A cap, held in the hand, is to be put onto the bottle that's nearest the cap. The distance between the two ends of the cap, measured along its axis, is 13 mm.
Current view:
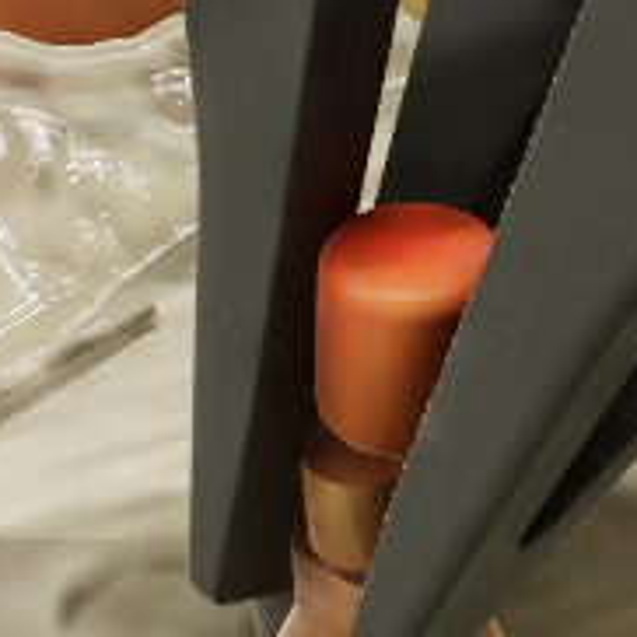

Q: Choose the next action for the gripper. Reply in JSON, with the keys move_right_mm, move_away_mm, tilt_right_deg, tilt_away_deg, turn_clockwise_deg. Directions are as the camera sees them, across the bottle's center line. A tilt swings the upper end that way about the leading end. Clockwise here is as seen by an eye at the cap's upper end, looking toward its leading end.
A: {"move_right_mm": -3.0, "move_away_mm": -0.8, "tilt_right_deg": -4, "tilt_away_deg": 4, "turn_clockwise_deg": 0}

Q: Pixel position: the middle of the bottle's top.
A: (360,443)

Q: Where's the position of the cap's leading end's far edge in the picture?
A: (397,346)

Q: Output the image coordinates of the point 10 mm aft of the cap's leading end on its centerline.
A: (409,291)

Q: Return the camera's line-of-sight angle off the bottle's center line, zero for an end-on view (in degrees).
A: 48 degrees

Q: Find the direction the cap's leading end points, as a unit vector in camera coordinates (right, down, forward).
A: [0.08, 0.61, 0.79]

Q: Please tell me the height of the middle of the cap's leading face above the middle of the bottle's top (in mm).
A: 3.0 mm

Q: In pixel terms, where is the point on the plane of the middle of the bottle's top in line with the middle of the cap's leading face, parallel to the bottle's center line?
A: (401,434)
